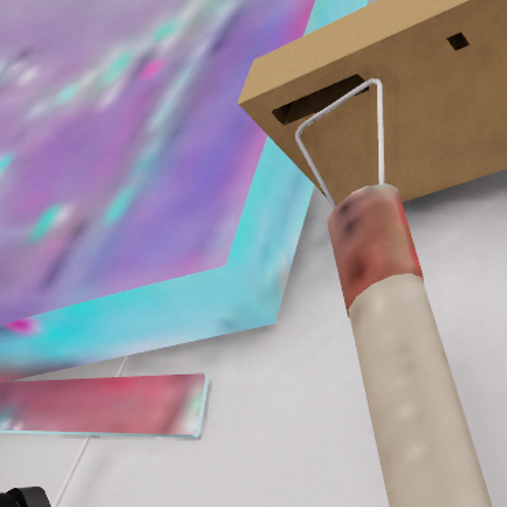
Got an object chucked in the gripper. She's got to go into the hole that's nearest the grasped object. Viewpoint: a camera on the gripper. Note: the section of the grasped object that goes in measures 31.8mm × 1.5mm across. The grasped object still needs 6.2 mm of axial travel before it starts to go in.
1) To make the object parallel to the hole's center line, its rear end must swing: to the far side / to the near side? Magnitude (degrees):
Far side, 17 degrees

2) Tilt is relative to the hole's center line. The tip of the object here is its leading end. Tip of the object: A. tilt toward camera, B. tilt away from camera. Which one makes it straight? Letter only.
A

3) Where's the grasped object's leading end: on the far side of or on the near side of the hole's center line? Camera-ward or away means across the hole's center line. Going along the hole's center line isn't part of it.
Near side

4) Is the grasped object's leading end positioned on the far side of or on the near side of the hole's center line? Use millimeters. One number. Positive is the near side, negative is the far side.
8.3

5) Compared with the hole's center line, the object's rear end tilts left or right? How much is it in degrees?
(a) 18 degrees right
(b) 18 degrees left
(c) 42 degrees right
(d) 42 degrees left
a

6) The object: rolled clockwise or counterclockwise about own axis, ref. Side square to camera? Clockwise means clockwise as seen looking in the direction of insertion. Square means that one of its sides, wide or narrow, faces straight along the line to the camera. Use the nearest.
Counterclockwise

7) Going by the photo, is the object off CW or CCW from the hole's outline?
It's off 4° CW.

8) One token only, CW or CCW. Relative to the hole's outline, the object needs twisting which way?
CCW
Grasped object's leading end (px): [335, 102]
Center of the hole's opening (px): [319, 100]
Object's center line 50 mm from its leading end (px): [361, 203]
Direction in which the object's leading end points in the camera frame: [-0.13, -0.77, 0.62]
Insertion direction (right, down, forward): [0.25, -0.87, 0.43]
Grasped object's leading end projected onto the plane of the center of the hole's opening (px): [340, 88]
